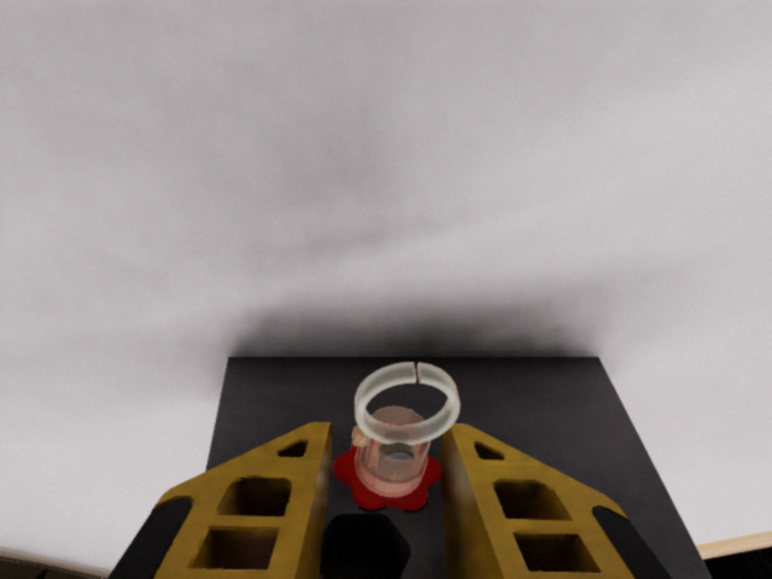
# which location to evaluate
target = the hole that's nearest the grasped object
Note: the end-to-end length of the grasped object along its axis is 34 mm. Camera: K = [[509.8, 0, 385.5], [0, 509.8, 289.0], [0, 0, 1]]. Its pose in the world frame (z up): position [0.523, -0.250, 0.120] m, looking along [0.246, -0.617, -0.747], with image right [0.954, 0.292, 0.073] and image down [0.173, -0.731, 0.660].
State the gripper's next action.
Swing the grasped object's tail end 4° left and 5° toward the camera, pivoting on its leading end. Shift the grasped object 3.0 mm left and 6.7 mm toward the camera. Then slide it straight in.

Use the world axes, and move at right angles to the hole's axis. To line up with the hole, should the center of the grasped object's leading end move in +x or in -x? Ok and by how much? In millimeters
-x, 4.2 mm

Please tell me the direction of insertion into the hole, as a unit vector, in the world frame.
[0.21, -0.98, 0.00]

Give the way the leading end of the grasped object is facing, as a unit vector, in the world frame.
[0.12, -0.99, 0.07]

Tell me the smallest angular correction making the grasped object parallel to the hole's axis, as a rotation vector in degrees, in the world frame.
[4, 1, 5]
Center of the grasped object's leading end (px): (386, 474)
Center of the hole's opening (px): (361, 552)
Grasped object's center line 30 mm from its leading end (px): (413, 384)
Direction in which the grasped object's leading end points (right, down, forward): [-0.17, 0.79, 0.58]
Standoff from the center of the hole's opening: 27.6 mm
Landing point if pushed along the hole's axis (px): (377, 528)
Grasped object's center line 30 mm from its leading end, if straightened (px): (400, 393)
